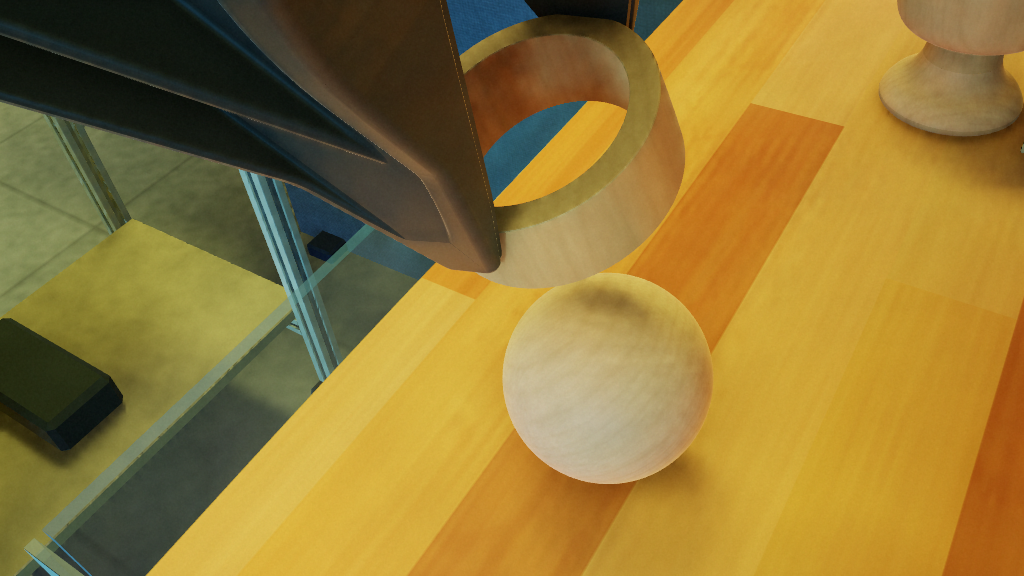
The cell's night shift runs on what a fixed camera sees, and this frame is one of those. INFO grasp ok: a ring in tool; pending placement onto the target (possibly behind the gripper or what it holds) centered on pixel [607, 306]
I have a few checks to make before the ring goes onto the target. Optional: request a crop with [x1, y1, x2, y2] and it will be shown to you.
[380, 20, 730, 370]
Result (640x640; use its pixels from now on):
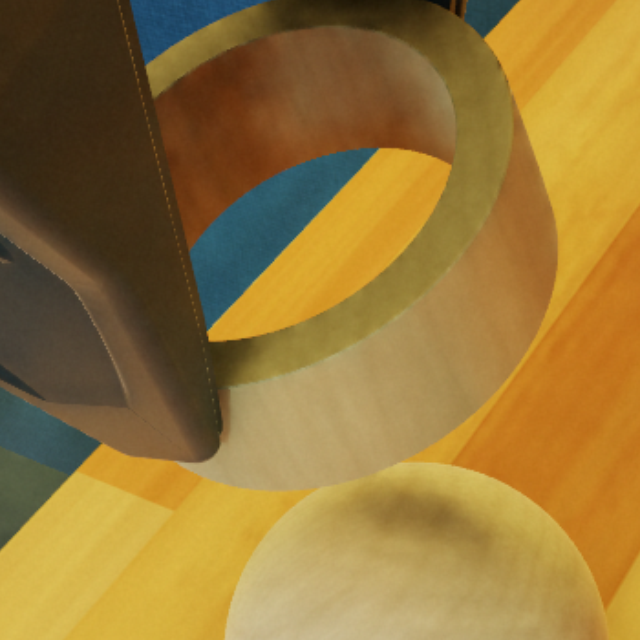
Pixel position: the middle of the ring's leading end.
[326, 289]
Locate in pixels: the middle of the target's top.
[415, 523]
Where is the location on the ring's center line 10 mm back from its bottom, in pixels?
[286, 217]
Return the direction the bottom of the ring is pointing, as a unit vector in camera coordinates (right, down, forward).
[0.38, 0.49, 0.78]
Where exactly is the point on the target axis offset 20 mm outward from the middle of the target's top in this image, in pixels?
[416, 368]
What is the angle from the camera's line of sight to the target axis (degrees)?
43
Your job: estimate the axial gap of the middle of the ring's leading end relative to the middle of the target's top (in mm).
26.0
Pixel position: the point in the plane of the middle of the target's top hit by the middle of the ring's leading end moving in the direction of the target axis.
[336, 494]
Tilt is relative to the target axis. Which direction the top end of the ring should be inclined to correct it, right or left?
It should be inclined to the right.
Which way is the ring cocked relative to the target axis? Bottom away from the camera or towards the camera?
away
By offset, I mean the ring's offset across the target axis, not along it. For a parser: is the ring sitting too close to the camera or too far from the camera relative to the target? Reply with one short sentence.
It is too far from the camera.
